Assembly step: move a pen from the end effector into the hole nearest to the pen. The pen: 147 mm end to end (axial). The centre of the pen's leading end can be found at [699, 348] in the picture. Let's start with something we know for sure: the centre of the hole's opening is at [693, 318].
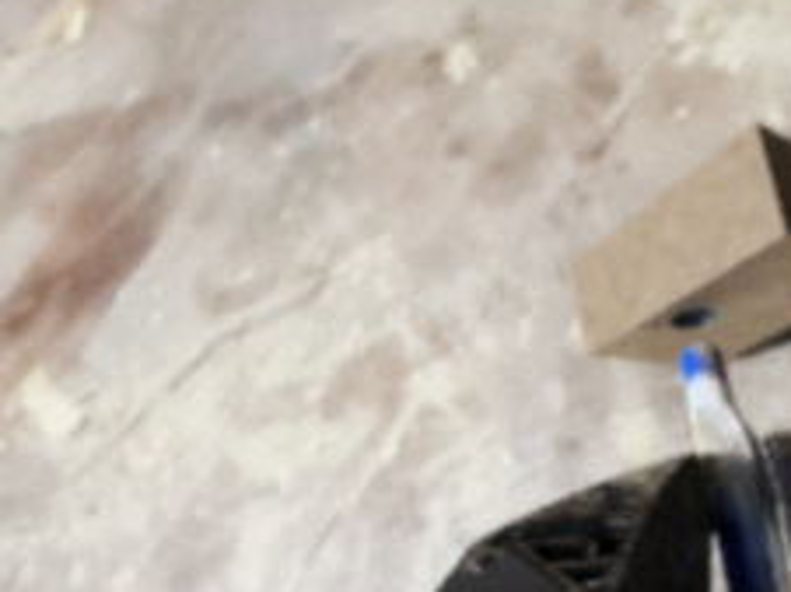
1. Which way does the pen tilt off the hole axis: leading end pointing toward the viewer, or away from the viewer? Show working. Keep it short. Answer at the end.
If it were straight, the pen would be seen about 71° from end-on
It's seen about 60° from end-on
Its tail end leans 71 - 60 = 11° toward the viewer, so its leading end points away from the viewer
So: Away
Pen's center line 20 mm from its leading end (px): [718, 432]
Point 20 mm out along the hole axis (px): [714, 407]
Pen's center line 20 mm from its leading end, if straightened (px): [720, 437]
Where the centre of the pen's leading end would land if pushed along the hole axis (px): [693, 322]
